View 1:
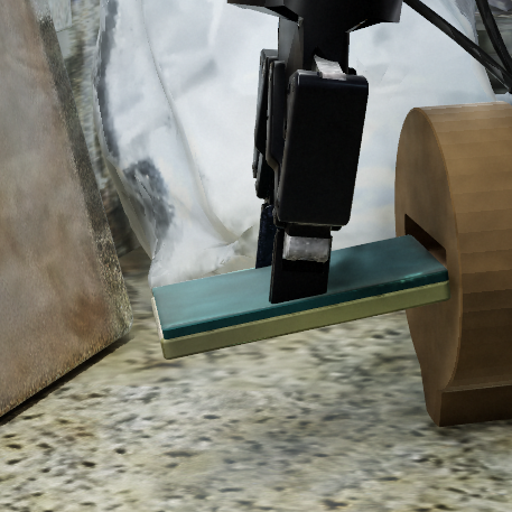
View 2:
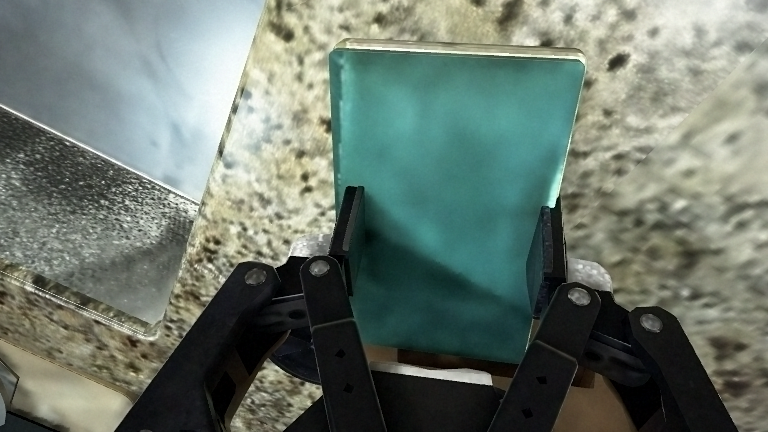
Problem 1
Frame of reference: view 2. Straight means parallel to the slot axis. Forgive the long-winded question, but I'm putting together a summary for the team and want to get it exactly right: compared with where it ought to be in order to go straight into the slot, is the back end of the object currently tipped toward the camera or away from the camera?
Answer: Away
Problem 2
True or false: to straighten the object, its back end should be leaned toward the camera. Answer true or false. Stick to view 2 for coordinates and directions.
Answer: true
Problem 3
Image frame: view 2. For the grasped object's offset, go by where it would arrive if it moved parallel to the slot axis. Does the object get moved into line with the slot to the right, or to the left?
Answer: right
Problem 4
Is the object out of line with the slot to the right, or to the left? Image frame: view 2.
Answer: left
